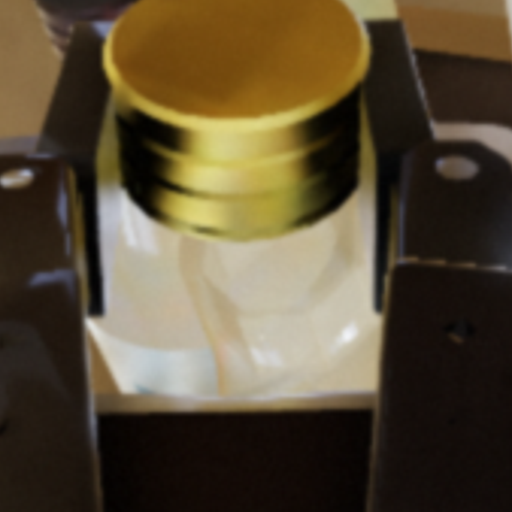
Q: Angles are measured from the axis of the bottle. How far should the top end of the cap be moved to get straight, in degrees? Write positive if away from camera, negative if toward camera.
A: -2°
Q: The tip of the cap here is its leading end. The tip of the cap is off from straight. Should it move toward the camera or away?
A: away
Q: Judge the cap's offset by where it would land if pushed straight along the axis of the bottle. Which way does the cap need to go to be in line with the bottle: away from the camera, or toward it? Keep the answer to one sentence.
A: It needs to go away from the camera.
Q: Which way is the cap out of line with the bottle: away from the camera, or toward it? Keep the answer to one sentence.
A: It is out of line toward the camera.
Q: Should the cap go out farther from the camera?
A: Yes
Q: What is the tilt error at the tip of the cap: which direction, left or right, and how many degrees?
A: Left, 13°
